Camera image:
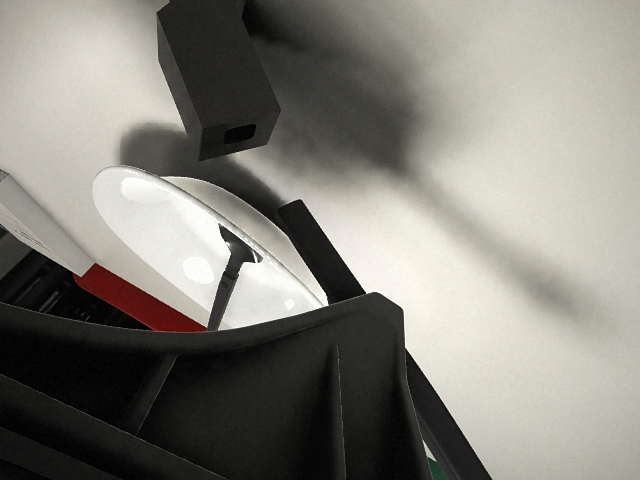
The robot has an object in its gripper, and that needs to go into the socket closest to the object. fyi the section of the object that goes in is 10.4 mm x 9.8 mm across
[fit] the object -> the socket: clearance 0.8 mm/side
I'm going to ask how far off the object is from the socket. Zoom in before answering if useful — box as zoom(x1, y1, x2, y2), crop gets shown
zoom(120, 80, 400, 360)
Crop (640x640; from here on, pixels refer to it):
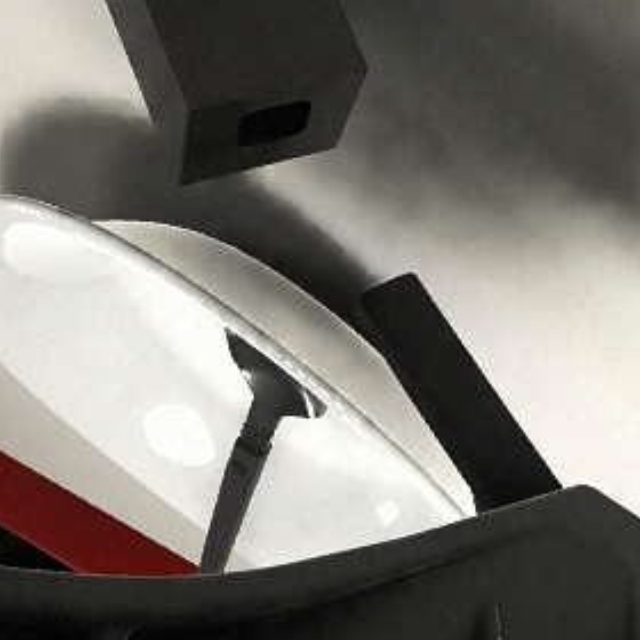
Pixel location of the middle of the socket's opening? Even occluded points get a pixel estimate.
(273, 124)
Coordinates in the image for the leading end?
(382, 288)
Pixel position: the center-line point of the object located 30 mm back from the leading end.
(494, 458)
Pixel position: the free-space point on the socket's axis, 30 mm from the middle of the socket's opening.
(346, 299)
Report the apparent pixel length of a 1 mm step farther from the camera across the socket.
2.8
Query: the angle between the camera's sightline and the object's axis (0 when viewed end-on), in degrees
75°
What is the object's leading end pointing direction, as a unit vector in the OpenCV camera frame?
[-0.55, -0.82, 0.17]
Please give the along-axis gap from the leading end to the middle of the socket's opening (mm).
31.2 mm
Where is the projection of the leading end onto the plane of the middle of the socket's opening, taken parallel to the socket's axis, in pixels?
(305, 104)
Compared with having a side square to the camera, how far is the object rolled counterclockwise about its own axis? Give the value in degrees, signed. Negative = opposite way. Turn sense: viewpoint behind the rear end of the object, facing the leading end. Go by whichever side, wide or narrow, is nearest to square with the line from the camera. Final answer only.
-19
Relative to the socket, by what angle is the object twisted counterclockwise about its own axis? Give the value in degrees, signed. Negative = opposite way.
4
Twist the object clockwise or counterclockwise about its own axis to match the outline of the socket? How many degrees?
Clockwise, 4°
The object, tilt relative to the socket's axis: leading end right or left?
Left
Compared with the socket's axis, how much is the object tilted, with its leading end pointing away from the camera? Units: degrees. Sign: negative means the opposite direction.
2
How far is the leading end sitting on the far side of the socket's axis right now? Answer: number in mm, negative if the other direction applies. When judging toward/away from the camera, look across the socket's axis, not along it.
-2.3
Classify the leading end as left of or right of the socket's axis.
Right
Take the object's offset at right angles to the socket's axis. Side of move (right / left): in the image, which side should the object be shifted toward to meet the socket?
Left
